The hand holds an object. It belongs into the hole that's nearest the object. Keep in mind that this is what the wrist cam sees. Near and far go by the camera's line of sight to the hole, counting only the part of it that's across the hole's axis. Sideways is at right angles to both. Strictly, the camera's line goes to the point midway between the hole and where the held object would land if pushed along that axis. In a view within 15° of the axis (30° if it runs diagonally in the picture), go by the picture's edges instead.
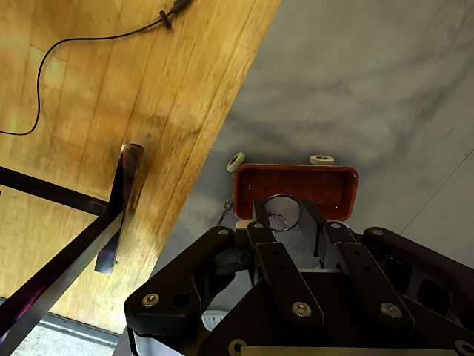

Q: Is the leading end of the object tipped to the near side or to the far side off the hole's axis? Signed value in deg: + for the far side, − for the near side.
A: -2

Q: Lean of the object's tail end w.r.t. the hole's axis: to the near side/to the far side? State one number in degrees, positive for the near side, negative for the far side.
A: -2
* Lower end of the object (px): [279, 212]
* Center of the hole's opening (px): [294, 195]
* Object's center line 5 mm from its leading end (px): [280, 216]
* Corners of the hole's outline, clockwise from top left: [237, 168], [357, 171], [347, 220], [236, 217]
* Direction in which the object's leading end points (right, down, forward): [0.00, -0.38, 0.93]
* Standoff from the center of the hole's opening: 27.9 mm
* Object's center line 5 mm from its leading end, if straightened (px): [280, 215]
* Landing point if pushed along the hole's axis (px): [273, 196]
